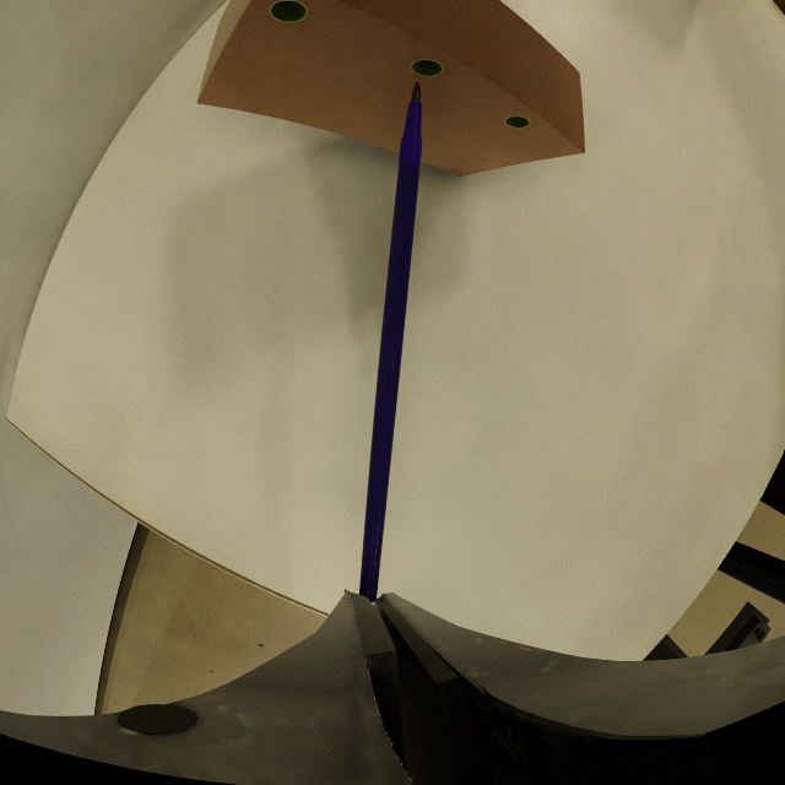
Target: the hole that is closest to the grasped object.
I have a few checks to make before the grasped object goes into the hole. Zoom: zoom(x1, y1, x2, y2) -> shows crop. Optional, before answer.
zoom(310, 50, 500, 240)
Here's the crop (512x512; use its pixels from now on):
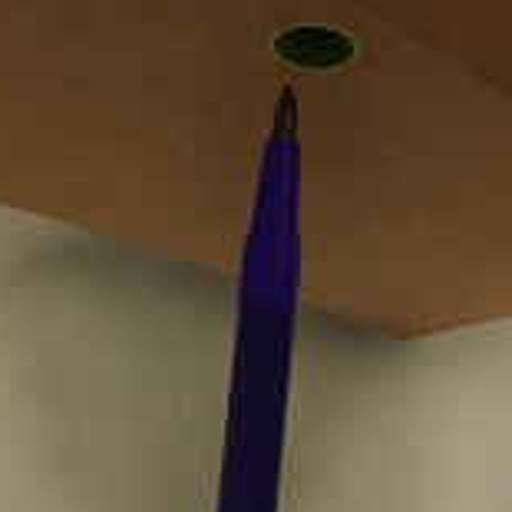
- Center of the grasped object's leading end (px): [289, 87]
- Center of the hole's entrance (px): [313, 47]
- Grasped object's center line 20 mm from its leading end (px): [265, 322]
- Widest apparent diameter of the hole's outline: 81 px
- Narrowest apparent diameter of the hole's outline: 42 px
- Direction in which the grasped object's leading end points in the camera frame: [0.10, -0.97, -0.20]
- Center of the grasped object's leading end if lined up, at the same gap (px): [312, 75]
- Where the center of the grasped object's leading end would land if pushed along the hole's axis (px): [291, 60]
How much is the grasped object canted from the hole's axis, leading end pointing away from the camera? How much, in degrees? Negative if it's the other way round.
0
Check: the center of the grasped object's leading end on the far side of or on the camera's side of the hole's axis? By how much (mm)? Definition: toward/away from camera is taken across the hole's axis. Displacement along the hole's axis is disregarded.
1.9 mm to the far side
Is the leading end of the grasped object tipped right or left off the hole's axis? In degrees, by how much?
1 deg right
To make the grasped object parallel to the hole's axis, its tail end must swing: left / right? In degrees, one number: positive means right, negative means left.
1
